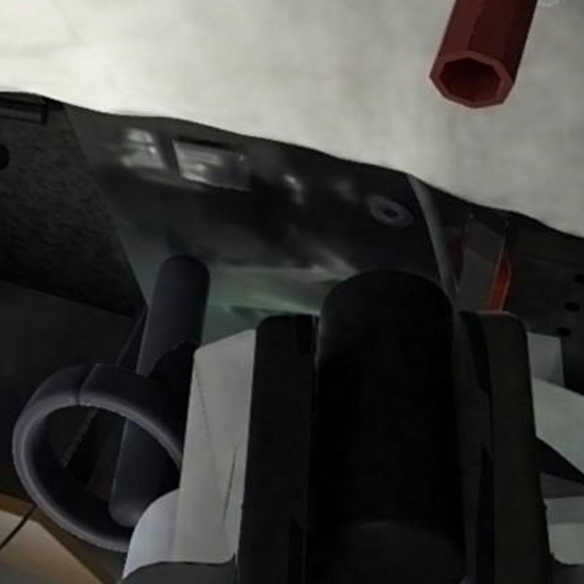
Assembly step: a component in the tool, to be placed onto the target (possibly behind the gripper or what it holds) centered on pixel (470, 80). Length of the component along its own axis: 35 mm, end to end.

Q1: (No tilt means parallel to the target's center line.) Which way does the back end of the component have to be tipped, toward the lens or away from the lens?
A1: Away from the lens

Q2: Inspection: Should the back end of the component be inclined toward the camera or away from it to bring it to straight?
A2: The back end should be inclined 18° away from the camera.

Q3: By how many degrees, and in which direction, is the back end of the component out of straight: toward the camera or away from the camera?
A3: 18°, toward the camera

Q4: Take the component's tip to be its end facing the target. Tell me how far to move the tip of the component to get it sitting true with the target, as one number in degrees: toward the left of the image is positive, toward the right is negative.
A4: -13°

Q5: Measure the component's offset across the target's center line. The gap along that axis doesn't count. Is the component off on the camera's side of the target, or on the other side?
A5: the camera's side

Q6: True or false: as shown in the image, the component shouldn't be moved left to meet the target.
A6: True

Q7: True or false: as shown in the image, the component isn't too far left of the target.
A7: False

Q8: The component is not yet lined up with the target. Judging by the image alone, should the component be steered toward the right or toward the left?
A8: Toward the right
